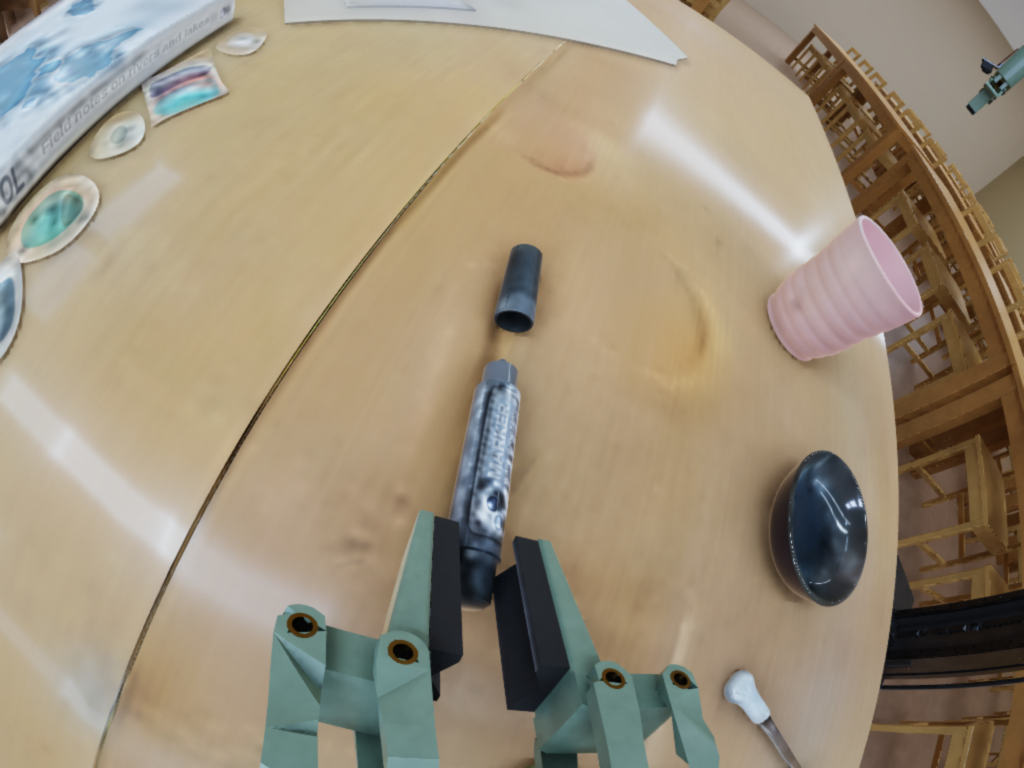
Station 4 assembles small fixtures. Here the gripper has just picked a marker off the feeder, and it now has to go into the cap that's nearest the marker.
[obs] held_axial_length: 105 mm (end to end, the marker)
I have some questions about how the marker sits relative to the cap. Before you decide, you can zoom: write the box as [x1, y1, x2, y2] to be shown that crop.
[410, 280, 610, 480]
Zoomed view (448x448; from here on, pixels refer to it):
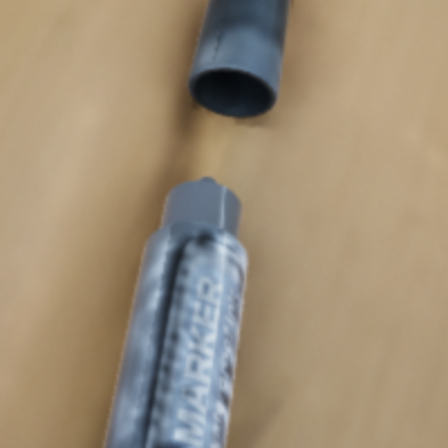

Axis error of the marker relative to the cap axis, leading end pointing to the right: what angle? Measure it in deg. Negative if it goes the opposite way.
-1

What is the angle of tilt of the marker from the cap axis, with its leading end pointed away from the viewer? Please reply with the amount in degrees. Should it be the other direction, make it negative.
15

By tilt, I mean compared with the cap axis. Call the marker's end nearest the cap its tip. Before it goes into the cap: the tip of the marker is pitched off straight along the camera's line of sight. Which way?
Away from the lens

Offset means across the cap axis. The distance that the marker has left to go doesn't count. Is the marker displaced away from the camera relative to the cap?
No
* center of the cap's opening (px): [232, 93]
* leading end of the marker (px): [208, 179]
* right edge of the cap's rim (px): [271, 101]
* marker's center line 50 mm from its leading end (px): [172, 399]
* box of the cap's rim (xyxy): [194, 70, 270, 115]
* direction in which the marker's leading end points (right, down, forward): [0.10, -0.75, 0.65]
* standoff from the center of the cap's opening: 21.9 mm
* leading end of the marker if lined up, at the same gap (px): [215, 185]
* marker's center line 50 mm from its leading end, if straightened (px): [161, 427]
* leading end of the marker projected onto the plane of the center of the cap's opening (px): [225, 87]
